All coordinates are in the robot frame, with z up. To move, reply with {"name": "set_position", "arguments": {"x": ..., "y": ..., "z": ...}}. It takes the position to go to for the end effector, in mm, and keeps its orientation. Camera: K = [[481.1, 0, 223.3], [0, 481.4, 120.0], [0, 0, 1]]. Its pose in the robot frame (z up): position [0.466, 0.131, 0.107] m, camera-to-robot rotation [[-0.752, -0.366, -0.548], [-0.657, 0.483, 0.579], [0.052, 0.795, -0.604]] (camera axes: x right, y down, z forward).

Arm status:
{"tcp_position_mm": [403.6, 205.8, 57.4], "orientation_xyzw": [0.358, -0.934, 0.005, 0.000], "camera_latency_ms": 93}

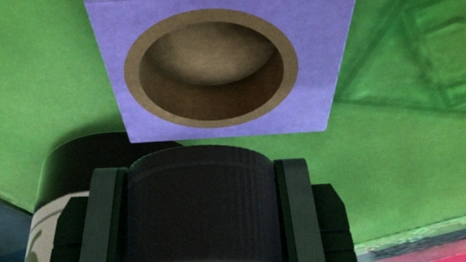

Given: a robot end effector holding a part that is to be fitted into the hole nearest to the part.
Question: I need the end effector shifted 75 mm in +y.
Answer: {"name": "set_position", "arguments": {"x": 403.6, "y": 280.8, "z": 57.4}}
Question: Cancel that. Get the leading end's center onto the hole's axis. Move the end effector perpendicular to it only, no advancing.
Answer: {"name": "set_position", "arguments": {"x": 400.9, "y": 203.8, "z": 57.4}}
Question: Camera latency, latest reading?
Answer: 93 ms
